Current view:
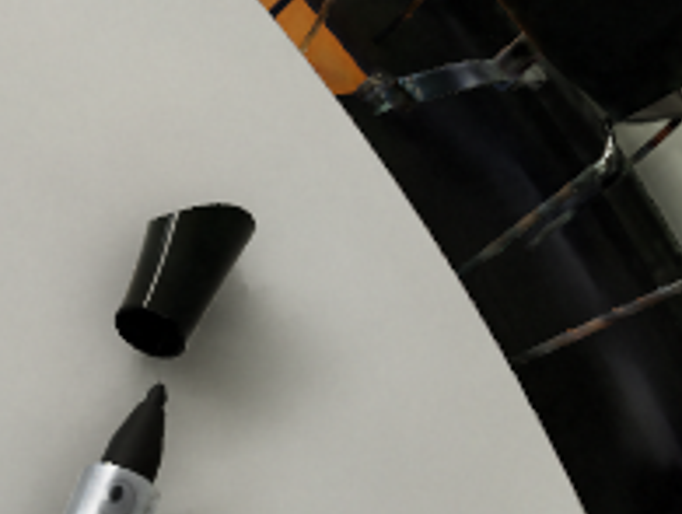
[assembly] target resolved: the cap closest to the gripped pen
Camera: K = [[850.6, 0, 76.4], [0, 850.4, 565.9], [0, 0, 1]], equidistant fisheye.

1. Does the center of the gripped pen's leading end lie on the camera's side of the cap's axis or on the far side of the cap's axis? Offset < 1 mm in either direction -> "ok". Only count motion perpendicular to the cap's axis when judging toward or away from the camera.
camera's side
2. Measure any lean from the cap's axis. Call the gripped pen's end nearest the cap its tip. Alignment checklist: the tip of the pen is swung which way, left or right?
left
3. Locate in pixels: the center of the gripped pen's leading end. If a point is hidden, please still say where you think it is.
(161, 383)
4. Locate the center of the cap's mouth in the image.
(149, 332)
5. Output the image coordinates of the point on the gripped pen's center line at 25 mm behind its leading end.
(118, 493)
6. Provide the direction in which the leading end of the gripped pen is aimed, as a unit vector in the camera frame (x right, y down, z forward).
[0.35, -0.88, 0.33]
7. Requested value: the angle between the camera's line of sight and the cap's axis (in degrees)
54°
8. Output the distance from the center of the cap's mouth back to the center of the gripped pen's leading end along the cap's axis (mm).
11 mm
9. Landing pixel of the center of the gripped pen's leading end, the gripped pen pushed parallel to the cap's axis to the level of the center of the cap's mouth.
(183, 342)
